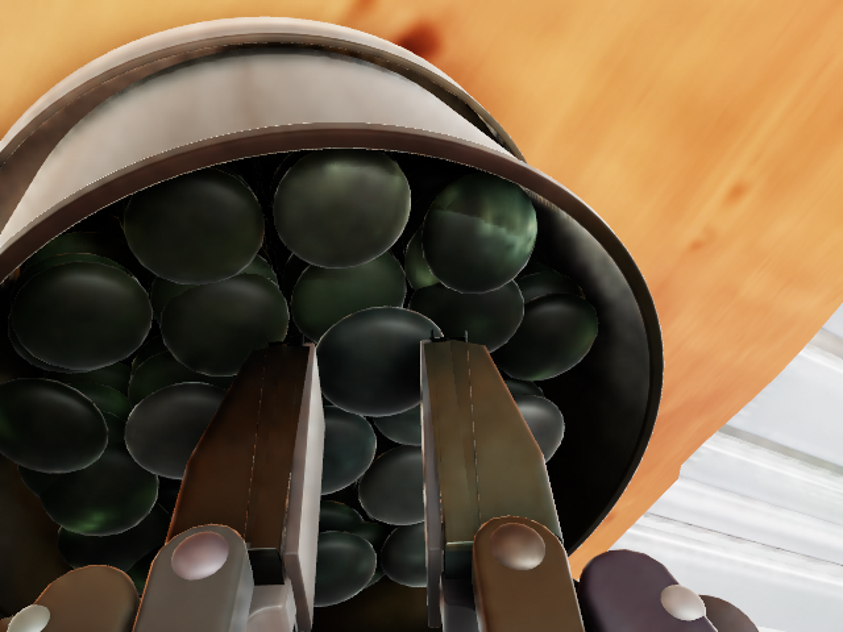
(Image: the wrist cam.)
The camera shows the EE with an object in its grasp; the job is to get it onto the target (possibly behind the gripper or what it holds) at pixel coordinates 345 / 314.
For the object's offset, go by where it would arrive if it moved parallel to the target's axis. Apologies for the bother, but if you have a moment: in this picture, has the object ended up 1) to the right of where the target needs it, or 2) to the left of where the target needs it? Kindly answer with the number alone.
1

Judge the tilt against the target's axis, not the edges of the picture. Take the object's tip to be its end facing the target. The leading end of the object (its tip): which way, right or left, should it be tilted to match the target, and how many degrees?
Left, 5.9°

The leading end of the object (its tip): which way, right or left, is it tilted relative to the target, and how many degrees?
Right, 5.9°

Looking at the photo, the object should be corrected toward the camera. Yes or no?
No
